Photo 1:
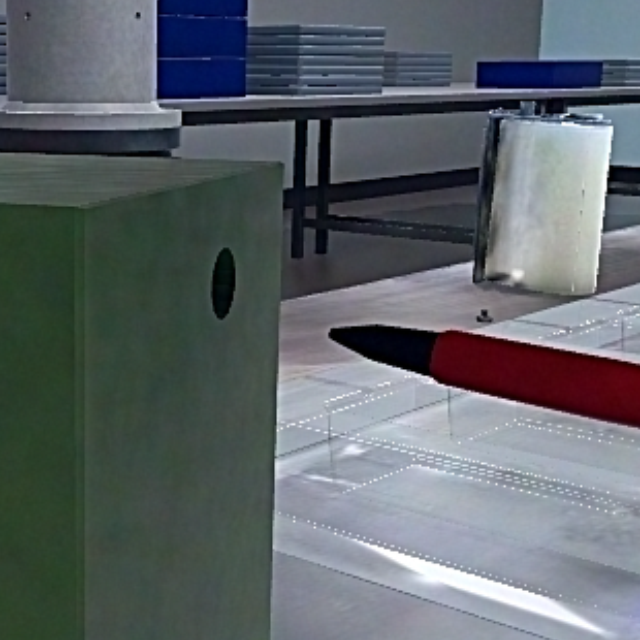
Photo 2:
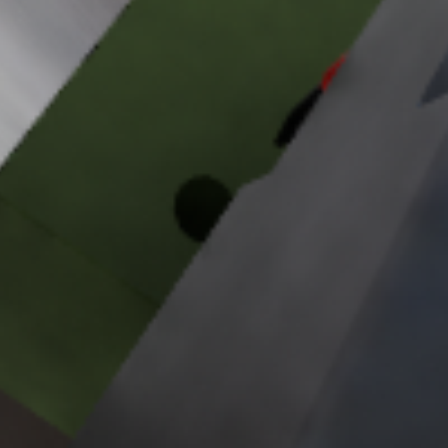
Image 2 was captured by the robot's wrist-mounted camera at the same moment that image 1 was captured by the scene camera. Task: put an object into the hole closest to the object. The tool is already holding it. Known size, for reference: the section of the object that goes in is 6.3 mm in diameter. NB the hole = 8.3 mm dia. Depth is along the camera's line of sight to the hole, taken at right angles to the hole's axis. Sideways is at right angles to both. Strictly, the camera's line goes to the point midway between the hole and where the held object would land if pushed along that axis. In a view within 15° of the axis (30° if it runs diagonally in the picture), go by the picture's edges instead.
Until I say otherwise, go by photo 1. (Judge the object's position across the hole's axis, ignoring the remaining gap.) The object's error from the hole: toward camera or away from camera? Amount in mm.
Toward camera, 0.9 mm.
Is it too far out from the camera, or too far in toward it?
Too far in toward the camera, 0.9 mm.
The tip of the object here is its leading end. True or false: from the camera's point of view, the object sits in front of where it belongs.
True
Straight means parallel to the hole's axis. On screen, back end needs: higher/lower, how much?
Higher, 6°
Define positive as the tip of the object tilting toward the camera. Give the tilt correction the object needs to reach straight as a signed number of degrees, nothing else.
6
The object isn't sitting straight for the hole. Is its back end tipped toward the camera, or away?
Toward
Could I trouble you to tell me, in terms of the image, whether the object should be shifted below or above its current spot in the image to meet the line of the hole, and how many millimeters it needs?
Above, 4.6 mm
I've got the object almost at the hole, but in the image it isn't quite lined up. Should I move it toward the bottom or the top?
top
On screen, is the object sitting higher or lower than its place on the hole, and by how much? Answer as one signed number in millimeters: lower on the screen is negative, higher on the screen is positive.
-4.6 mm
